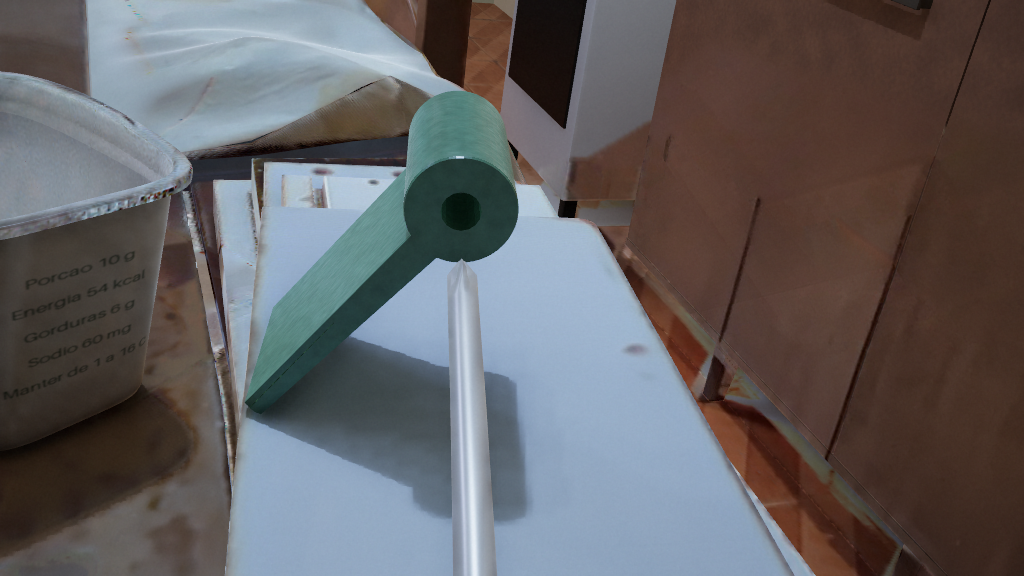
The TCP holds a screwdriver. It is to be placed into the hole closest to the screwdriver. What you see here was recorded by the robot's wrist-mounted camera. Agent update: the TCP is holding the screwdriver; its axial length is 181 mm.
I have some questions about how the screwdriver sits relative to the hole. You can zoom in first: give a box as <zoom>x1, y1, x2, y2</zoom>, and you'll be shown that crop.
<zoom>330, 110, 610, 390</zoom>
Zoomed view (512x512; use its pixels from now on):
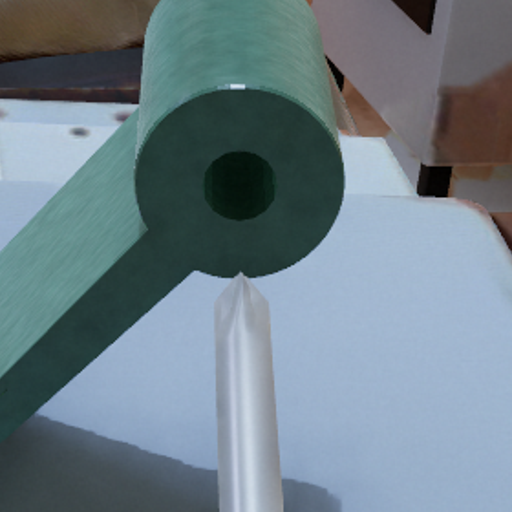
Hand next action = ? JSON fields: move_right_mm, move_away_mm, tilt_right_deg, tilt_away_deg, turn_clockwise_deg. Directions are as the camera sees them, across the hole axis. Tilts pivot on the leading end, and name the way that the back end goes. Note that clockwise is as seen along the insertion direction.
{"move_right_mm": 0.3, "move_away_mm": 1.7, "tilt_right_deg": 0, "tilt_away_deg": -5, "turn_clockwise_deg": 0}
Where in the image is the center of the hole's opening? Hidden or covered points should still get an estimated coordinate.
[239, 186]
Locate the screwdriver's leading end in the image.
[240, 275]
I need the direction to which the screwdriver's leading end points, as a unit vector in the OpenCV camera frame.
[-0.06, -0.55, 0.83]
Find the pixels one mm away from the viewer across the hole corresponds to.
9.0
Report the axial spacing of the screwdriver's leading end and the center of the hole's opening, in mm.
24 mm
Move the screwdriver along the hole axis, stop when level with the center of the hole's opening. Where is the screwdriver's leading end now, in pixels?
[236, 170]
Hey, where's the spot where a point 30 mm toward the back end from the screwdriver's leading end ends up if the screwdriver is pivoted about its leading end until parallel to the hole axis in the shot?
[248, 450]
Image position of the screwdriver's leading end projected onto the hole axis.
[244, 292]
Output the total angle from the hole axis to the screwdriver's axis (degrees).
5 deg
